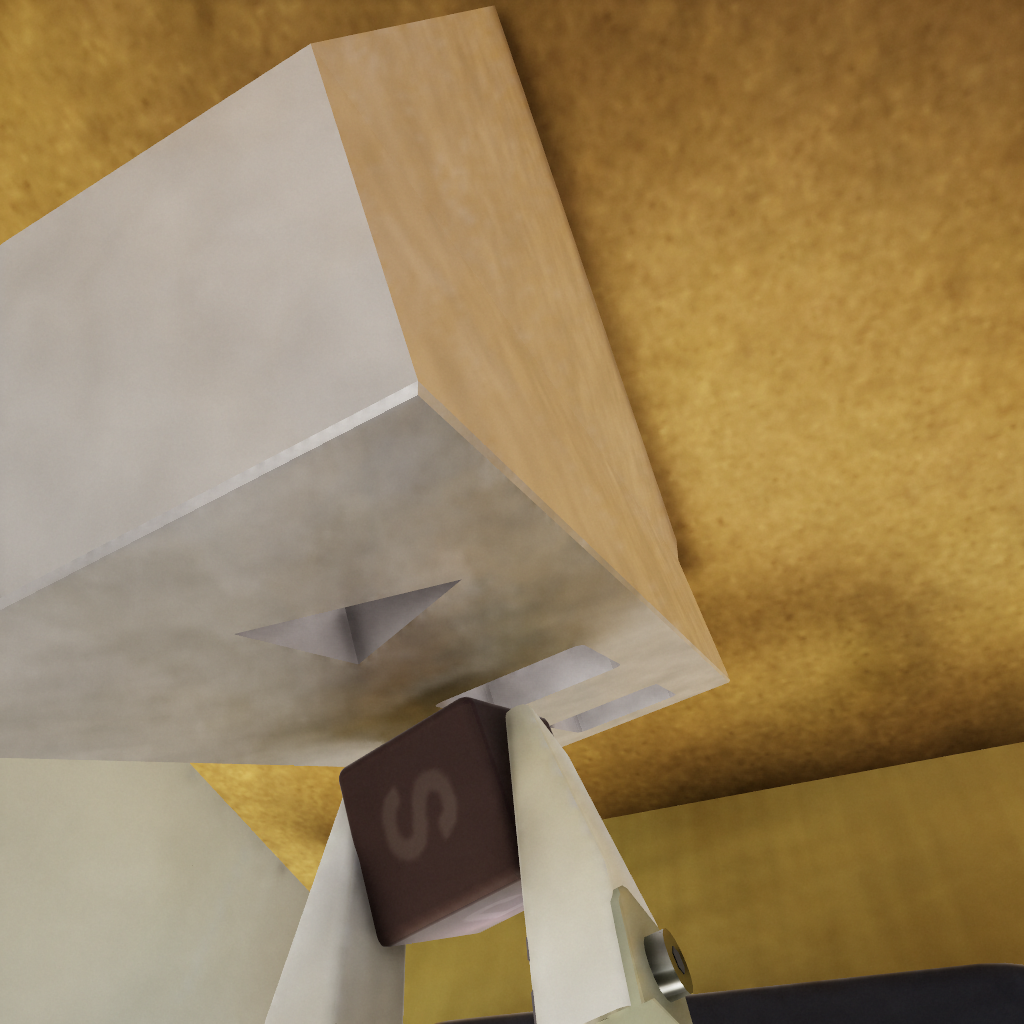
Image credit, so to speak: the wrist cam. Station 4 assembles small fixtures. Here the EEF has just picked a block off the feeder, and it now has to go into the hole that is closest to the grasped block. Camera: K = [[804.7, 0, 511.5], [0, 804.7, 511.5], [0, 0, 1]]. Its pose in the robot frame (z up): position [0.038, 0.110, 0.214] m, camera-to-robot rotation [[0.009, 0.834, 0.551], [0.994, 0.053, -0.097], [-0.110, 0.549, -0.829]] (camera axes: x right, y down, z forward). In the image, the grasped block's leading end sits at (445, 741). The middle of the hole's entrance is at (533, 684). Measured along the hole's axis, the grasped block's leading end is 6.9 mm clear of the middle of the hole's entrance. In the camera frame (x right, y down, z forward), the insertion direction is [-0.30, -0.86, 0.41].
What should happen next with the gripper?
Tilt the block's rear end 2 deg left and 9 deg away from the camera, pivoting on its leading end. Twist it 7 deg clockwise, as seen from its rear end. Shift the block 20.2 mm right and 7.4 mm away from the camera. Then push it straight in.
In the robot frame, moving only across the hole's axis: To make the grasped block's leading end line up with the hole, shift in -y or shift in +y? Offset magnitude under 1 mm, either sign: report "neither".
+y
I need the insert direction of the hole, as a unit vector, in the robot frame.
[-0.50, -0.38, -0.78]
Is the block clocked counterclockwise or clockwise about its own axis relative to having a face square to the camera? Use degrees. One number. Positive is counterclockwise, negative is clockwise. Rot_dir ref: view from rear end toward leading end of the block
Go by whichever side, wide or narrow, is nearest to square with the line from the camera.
30
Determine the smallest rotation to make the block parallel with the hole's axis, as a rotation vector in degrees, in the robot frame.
[1, 8, -4]
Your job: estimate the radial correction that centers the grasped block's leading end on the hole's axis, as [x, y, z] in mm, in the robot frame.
[2.7, 18.4, -10.8]
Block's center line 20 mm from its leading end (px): (477, 842)
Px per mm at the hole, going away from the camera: 1.1
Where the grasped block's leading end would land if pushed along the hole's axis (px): (436, 707)
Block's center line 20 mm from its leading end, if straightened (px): (474, 845)
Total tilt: 9 deg
